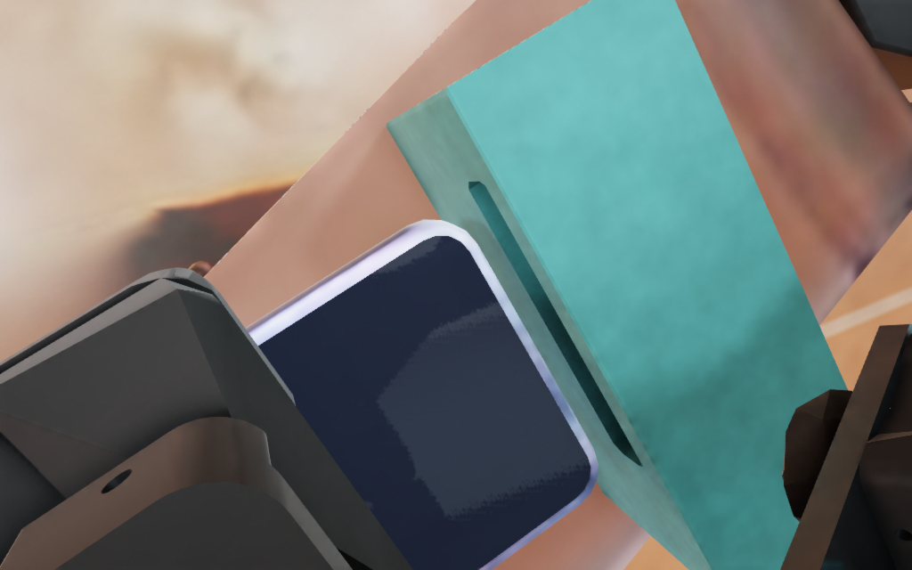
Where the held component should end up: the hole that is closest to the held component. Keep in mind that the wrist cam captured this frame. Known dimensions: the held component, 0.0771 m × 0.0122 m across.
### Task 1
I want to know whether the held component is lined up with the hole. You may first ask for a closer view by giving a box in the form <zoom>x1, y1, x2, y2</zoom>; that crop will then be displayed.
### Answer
<zoom>240, 30, 760, 550</zoom>
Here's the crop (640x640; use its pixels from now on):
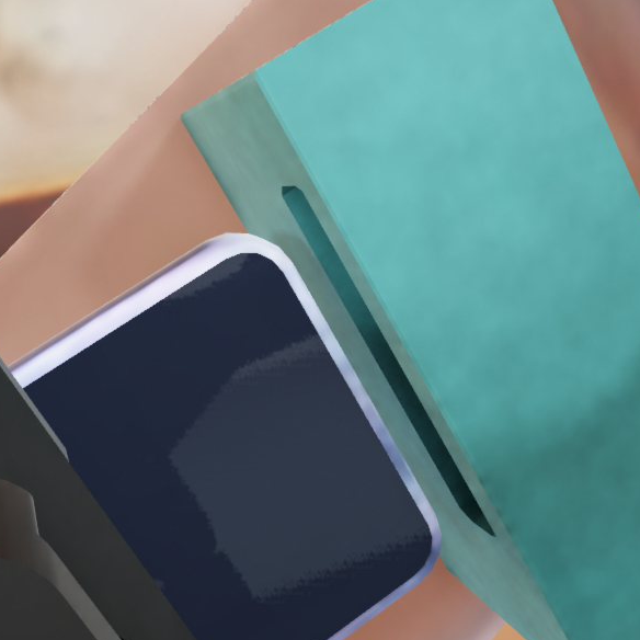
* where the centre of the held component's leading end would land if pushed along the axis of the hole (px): [390, 369]
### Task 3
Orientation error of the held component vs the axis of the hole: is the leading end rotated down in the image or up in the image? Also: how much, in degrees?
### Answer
0°
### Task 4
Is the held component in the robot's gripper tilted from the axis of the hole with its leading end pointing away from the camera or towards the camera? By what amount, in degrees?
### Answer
towards, 1°
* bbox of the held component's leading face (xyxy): [263, 234, 451, 537]
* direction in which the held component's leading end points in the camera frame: [0.83, -0.54, 0.15]
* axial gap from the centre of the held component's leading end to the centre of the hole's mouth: 7.1 mm
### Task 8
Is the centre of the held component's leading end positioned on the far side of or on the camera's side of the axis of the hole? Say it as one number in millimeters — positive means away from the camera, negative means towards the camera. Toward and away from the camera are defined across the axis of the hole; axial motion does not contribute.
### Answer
0.1
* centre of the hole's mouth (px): [390, 368]
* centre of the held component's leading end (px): [360, 390]
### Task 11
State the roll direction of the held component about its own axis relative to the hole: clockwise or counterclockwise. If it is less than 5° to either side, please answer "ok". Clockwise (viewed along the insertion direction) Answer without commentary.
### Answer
ok
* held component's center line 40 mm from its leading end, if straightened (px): [178, 515]
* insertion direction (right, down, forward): [0.82, -0.54, 0.16]
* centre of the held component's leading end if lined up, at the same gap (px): [359, 389]
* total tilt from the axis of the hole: 1°
